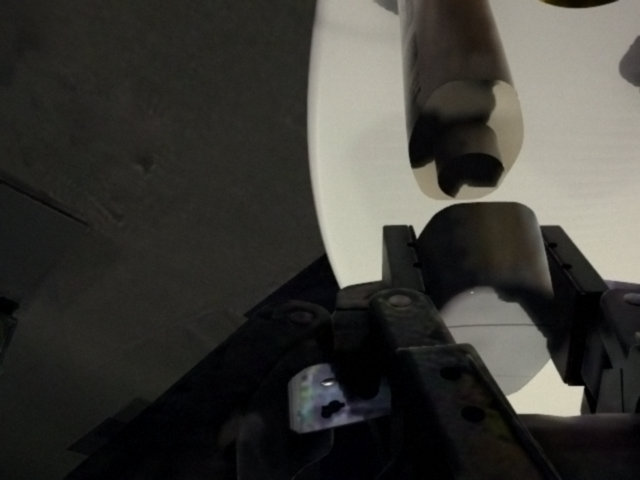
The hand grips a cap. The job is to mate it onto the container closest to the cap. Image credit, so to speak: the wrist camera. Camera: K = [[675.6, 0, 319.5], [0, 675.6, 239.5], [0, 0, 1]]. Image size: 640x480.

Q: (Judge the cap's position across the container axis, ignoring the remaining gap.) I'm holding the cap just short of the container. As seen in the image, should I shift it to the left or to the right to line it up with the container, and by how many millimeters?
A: To the right, 3.3 mm

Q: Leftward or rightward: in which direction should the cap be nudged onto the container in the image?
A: Rightward

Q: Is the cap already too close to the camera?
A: Yes

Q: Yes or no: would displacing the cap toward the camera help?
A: No
